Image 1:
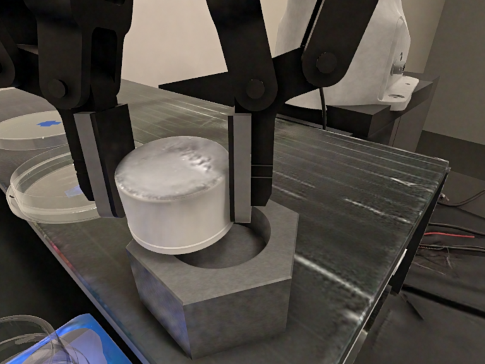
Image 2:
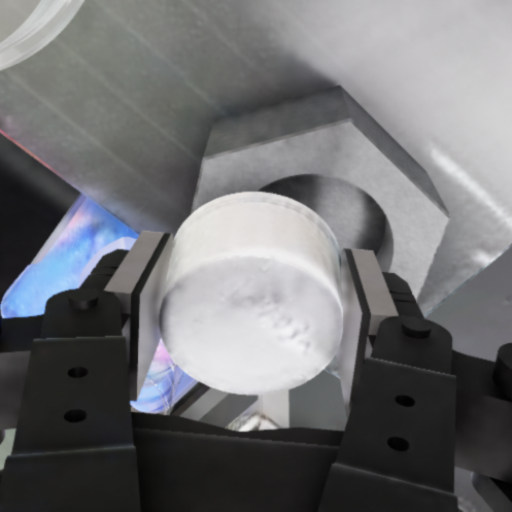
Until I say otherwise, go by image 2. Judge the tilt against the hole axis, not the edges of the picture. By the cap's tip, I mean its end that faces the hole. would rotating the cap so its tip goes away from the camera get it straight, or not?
yes

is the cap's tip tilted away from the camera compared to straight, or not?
no

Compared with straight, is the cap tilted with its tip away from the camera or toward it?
It's tilted with its tip toward the camera.

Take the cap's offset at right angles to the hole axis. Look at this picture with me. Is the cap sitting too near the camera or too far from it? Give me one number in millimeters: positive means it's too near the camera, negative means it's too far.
+0.8 mm

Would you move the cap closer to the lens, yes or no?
No

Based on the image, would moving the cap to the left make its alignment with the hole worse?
Yes
